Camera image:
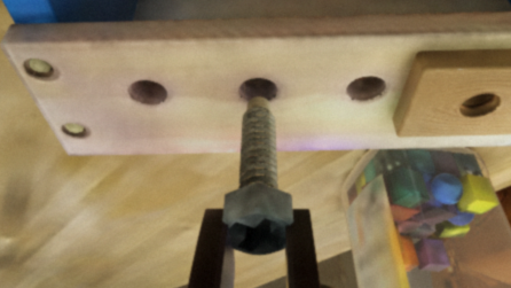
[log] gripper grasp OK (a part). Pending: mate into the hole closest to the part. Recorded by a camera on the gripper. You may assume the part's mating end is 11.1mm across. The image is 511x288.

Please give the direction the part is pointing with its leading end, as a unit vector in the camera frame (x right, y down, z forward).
[0.02, -0.58, 0.82]
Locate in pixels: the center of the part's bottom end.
(258, 104)
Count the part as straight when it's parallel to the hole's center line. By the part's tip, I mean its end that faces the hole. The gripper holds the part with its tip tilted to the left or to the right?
The tip is tilted to the right.
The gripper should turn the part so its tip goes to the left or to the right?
So the tip goes to the left.
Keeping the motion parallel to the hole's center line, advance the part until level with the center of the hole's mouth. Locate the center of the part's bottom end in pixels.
(258, 88)
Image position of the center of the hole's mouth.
(257, 91)
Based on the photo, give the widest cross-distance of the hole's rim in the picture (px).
38
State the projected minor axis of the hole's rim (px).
24
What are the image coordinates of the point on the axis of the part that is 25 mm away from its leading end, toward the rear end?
(258, 158)
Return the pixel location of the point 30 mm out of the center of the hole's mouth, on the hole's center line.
(260, 163)
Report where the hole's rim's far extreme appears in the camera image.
(258, 102)
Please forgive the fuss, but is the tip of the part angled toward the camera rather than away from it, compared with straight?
No
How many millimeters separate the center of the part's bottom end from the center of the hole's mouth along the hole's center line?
7.5 mm
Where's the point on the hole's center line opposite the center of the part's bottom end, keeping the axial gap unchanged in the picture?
(258, 107)
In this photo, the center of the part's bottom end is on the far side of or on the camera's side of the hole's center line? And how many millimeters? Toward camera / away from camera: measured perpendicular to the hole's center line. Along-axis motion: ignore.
1.5 mm to the camera's side
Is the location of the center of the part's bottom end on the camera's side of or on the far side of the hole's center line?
camera's side
